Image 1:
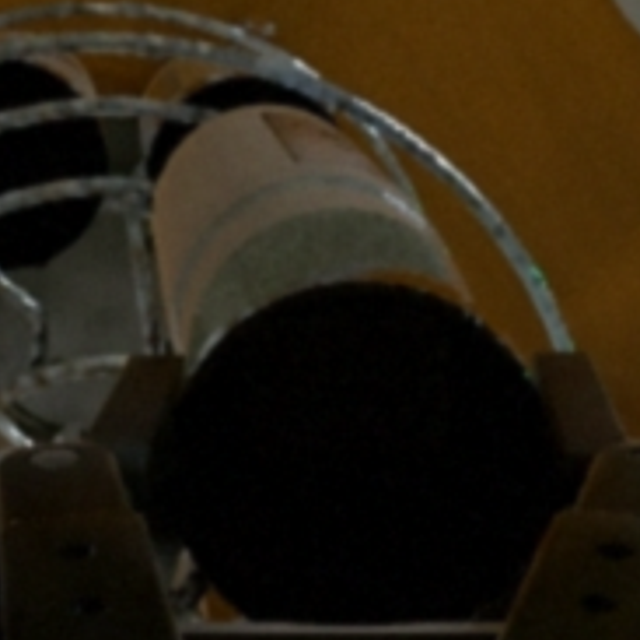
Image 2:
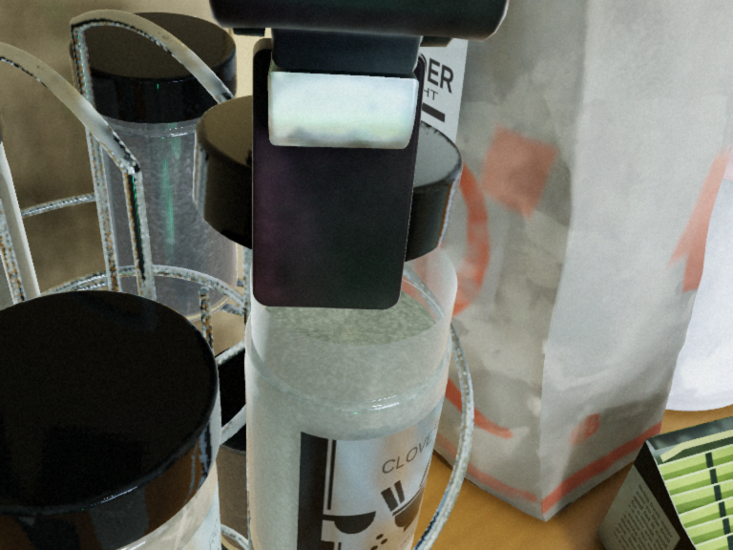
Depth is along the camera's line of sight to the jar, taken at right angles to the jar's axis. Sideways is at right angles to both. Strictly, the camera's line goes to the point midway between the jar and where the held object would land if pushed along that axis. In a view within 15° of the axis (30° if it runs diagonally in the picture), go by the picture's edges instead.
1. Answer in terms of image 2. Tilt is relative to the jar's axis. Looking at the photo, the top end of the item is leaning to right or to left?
right
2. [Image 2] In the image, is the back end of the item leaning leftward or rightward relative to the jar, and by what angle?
Rightward, 3°
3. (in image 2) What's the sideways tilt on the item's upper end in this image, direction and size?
Right, 3°
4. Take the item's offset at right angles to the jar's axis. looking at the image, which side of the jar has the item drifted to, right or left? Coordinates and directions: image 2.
left
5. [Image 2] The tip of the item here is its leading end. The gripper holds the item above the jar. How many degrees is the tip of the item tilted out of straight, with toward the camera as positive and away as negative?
+9°
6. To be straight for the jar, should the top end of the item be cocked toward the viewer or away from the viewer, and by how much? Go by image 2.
Toward the viewer, 9°
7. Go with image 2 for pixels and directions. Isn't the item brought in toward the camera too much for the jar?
Yes
